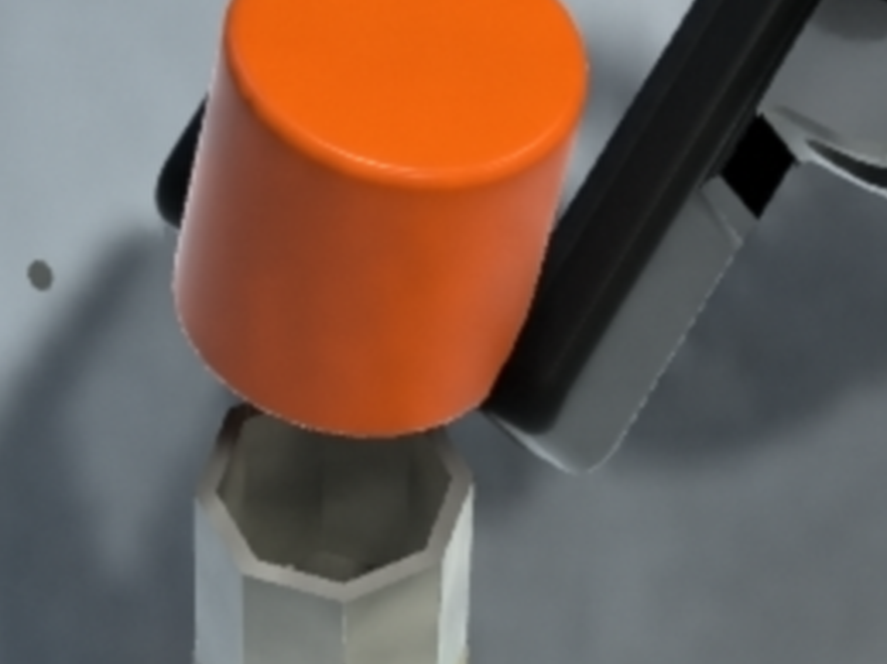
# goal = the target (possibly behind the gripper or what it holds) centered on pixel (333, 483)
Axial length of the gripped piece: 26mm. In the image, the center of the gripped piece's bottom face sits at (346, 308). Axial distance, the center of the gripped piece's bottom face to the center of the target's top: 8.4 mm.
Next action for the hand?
Tilt the gripped piece's upper end 8° left and 7° to the near side, pivoting on its bottom. Move the gripped piece 8.9 mm to the near side. Then slide it straight on.
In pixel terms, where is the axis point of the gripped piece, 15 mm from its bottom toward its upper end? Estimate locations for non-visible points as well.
(381, 161)
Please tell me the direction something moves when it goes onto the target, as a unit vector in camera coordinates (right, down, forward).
[-0.03, 0.54, 0.84]
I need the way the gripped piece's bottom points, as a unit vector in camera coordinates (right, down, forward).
[-0.17, 0.63, 0.76]
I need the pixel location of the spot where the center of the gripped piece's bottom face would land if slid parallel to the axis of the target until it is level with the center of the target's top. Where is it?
(344, 377)
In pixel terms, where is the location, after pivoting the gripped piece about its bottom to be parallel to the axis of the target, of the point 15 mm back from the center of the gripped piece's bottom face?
(349, 179)
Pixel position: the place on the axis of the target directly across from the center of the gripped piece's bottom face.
(334, 415)
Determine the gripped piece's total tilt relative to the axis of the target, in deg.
11
